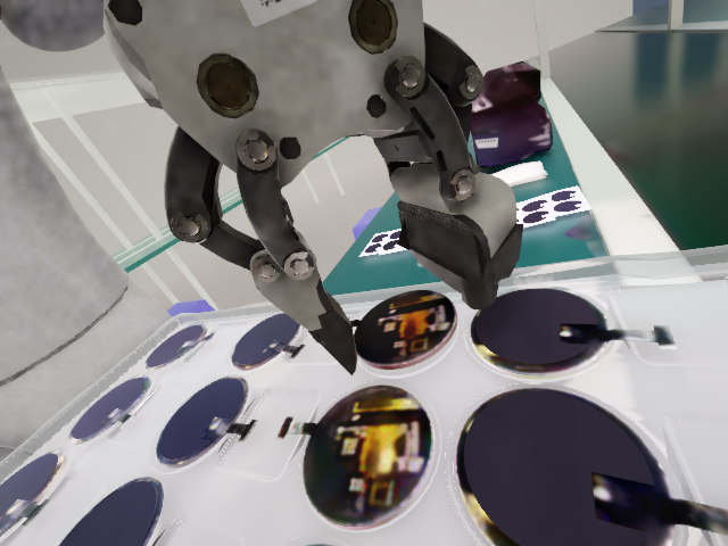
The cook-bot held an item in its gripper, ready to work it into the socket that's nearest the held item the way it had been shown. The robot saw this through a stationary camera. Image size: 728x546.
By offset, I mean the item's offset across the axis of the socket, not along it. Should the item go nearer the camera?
No
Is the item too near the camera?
Yes
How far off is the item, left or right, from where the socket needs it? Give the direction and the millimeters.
1 mm right
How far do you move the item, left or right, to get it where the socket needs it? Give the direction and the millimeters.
1 mm left
